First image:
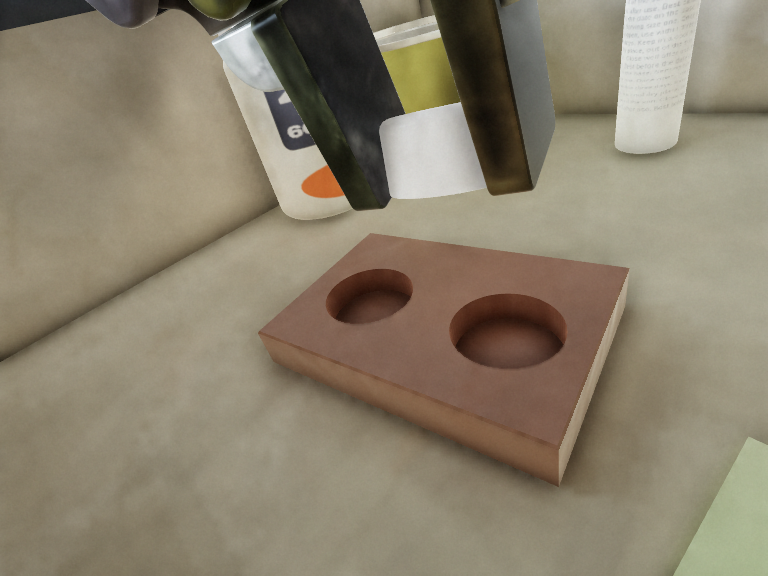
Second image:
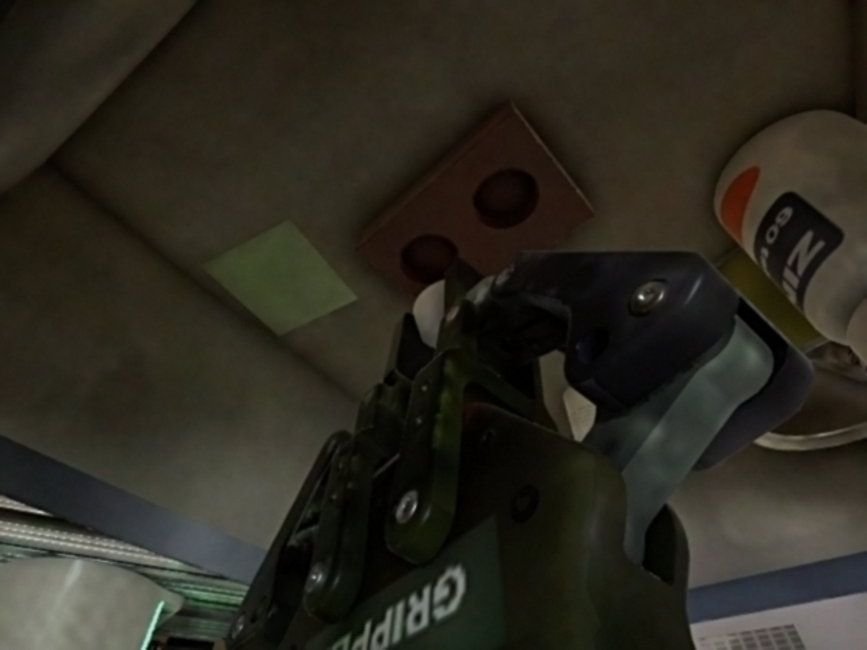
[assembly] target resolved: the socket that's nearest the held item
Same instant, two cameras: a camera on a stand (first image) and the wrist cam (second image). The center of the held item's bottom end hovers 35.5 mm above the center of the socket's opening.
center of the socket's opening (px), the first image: [505, 327]
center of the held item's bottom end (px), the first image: [451, 184]
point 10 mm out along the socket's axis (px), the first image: [502, 293]
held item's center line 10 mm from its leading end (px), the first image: [444, 130]
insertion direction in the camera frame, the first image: [0.23, 0.79, 0.57]
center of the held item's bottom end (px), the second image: [445, 302]
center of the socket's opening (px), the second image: [429, 260]
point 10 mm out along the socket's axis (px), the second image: [429, 274]
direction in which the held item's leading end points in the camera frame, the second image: [-0.27, -0.72, 0.64]
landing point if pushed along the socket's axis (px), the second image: [442, 248]
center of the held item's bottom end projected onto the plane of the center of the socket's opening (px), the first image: [472, 320]
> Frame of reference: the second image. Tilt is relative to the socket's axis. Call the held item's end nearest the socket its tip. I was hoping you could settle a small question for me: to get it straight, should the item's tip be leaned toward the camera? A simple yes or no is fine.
No
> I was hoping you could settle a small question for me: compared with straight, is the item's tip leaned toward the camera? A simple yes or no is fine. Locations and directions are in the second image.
Yes
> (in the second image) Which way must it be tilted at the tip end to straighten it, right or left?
right
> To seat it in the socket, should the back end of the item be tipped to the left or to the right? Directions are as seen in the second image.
left
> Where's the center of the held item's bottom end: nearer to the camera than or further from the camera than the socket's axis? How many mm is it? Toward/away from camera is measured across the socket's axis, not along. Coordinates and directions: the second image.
5.6 mm nearer
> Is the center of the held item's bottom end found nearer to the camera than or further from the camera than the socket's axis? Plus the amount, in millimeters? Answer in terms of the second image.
5.6 mm nearer
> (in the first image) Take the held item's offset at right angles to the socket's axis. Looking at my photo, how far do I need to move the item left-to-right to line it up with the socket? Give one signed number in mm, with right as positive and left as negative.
+7.3 mm
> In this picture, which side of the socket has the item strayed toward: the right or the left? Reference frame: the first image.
It has strayed toward the left.
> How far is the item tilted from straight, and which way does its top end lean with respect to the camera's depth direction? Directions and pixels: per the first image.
15.5 degrees, top end away from the camera
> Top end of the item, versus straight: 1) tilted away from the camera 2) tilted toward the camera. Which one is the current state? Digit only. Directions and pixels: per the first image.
1
